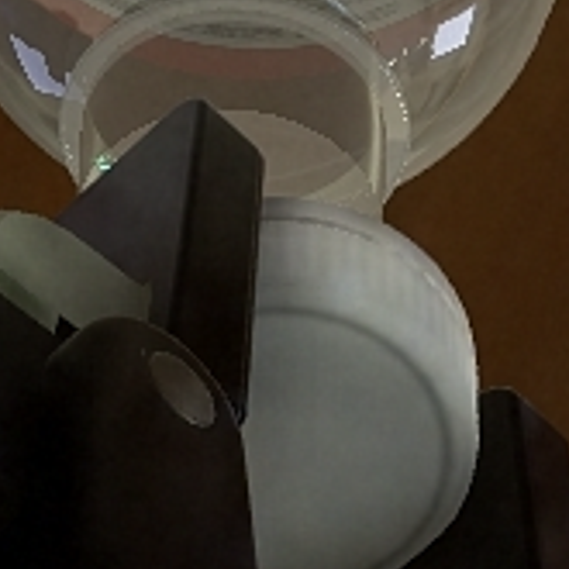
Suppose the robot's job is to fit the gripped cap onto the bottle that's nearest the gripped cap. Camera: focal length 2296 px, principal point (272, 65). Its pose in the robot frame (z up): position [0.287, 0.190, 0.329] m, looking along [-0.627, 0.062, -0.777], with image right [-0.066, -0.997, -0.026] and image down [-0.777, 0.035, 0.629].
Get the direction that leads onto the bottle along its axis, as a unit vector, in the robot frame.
[0.00, 0.00, -1.00]
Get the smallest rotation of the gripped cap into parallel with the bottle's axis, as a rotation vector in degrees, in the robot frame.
[-2, -15, 0]
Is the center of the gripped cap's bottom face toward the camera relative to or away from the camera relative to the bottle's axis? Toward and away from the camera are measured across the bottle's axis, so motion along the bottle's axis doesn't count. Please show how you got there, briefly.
Leading end at (280, 366), bottle at (229, 225)
Gap along the axis ≈ 16.8 mm
Pushed straight on, it lands at (285, 212)
Its miss has a component of 15.2 px toward the camera
Scale that way ≈ 9.15 px/mm
Offset = 15.2 / 9.15 = 1.7 mm
=> toward
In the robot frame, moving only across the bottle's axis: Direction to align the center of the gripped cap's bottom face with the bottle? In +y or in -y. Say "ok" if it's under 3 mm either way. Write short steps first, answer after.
Move right ≈ -4.5 mm, along [-0.10, -0.99, 0.00]
Move away from the camera ≈ 1.7 mm, along [-0.99, 0.10, 0.00]
y: -4.5 × -0.99 + 1.7 × 0.1 = 4.6 mm
=> +y
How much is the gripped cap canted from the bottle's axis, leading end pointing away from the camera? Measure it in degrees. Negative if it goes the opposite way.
15
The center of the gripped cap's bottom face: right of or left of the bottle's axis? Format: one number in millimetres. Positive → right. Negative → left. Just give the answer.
4.5
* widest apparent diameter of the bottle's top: 307 px
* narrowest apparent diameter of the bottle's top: 225 px
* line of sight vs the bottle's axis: 43 deg
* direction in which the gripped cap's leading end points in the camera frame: [0.02, -0.41, 0.91]
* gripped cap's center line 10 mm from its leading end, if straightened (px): (277, 469)
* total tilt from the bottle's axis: 15 deg
